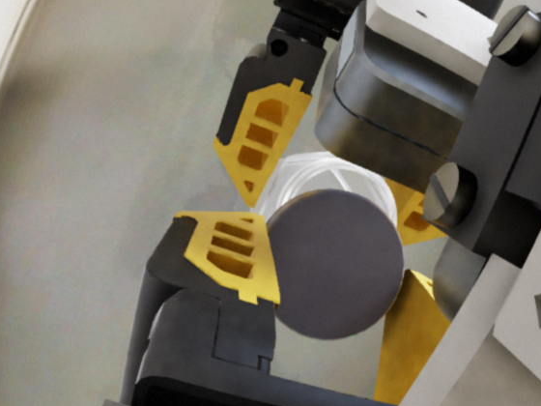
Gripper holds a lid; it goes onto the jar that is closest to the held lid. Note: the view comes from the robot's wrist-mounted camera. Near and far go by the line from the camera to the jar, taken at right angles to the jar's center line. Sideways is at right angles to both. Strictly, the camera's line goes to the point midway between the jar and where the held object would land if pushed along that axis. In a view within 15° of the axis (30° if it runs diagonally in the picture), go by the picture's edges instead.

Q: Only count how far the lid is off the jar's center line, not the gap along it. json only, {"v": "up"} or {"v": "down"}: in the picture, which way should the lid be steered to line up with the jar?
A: {"v": "up"}

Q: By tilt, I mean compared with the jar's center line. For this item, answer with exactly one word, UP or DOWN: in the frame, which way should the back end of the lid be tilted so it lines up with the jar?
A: DOWN

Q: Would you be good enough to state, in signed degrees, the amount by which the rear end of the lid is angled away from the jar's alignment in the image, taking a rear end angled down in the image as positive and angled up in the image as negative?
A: -3.1°

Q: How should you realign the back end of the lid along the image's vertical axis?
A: Tilt it down
